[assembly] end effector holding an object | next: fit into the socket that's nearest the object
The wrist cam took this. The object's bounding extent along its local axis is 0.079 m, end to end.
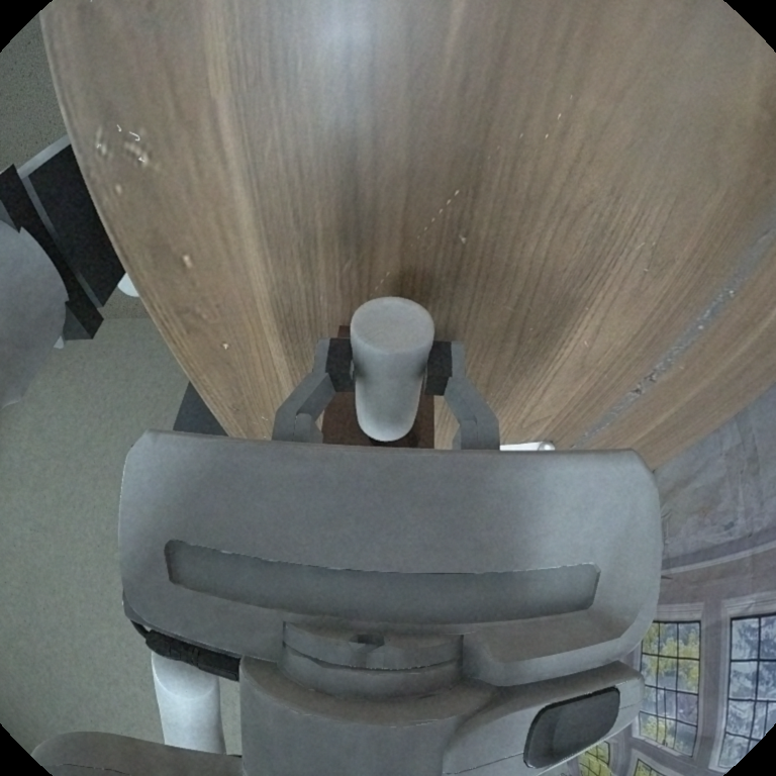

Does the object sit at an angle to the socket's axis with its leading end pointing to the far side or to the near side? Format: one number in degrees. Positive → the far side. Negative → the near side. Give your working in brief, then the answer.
If it were straight, the object would be seen about 28° from end-on
It's seen about 26° from end-on
Its tail end leans 28 - 26 = 2° to the near side, so its leading end points to the far side
So: +2
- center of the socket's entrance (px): (394, 431)
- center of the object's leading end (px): (385, 417)
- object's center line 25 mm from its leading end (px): (387, 395)
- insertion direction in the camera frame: [-0.05, 0.54, 0.84]
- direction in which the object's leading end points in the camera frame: [-0.04, 0.52, 0.86]
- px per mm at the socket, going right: 1.7
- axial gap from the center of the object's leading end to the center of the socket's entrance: 16.6 mm
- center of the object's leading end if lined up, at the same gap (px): (396, 418)
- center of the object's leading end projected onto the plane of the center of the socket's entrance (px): (384, 430)
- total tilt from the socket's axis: 2°
